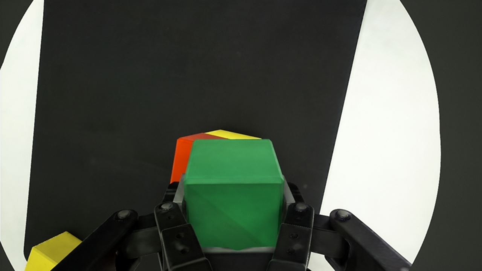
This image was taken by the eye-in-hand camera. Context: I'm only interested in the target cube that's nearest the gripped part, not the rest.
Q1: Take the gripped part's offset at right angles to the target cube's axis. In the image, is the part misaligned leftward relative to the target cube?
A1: No
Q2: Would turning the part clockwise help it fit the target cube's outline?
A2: Yes.
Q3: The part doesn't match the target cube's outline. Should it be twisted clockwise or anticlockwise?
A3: clockwise
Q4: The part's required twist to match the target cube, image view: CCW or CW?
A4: CW
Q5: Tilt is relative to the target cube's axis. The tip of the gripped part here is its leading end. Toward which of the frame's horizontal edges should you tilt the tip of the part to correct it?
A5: Toward the bottom edge
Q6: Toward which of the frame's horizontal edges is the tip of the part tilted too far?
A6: Toward the top edge
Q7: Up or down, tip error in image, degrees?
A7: Up 19°
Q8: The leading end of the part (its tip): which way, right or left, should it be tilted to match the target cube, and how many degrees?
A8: Right, 17°
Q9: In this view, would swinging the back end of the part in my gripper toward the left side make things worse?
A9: No
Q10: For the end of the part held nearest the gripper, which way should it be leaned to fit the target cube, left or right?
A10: left
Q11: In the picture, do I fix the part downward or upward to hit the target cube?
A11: Fix it downward in the picture.
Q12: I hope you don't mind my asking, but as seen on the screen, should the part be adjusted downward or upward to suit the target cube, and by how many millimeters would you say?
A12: Downward, 9.1 mm
